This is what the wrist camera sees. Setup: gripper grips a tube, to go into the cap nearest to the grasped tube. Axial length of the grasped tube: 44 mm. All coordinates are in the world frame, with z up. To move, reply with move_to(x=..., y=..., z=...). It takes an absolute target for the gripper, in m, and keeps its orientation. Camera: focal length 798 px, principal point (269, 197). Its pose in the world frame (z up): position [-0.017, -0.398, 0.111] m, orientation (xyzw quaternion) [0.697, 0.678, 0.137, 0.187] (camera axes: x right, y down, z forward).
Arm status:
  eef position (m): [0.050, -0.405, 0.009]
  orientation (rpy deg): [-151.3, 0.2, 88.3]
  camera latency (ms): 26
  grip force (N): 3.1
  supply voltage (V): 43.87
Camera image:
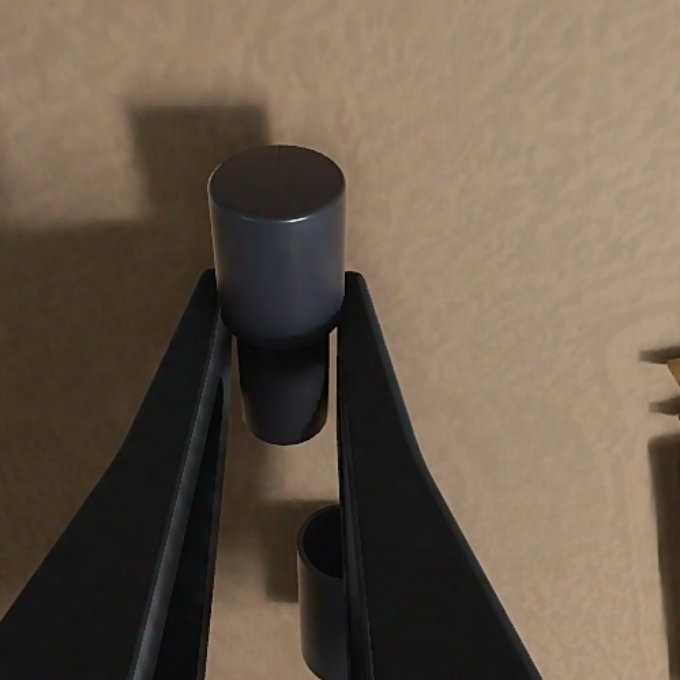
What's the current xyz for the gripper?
[0.050, -0.405, 0.009]
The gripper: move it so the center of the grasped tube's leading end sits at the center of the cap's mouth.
move_to(x=0.085, y=-0.395, z=0.004)
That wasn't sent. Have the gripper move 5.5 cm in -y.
move_to(x=0.050, y=-0.460, z=0.009)
